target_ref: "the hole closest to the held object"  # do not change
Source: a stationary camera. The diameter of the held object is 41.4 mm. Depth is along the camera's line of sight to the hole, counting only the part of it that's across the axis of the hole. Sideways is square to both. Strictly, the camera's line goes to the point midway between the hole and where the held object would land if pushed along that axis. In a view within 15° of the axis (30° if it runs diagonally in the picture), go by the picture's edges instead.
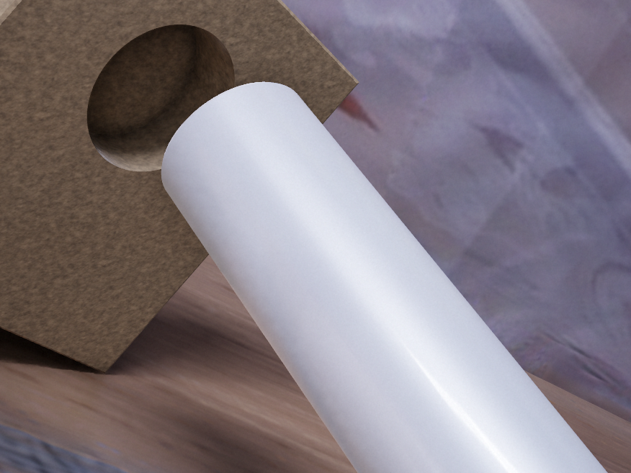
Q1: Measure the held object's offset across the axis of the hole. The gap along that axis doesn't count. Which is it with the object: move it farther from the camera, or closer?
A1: Move it closer to the camera, 7.5 mm.
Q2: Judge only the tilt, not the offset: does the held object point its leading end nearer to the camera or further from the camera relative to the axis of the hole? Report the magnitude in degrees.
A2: nearer, 9°
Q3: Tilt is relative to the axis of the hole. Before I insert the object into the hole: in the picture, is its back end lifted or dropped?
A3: Dropped
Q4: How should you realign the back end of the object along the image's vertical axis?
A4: Tilt it up
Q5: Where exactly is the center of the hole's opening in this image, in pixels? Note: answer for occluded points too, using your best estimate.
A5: (163, 100)
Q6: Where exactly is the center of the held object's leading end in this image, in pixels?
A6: (231, 141)
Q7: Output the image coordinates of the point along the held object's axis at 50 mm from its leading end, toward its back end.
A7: (336, 281)
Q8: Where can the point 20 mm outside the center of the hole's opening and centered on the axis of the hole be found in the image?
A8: (202, 137)
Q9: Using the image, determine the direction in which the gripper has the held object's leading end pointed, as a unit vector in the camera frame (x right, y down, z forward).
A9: [-0.55, -0.68, 0.50]
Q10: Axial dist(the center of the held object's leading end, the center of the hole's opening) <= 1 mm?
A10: no
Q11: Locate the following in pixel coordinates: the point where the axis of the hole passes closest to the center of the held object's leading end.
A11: (204, 139)
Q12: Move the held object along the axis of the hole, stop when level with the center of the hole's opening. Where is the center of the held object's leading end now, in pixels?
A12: (190, 103)
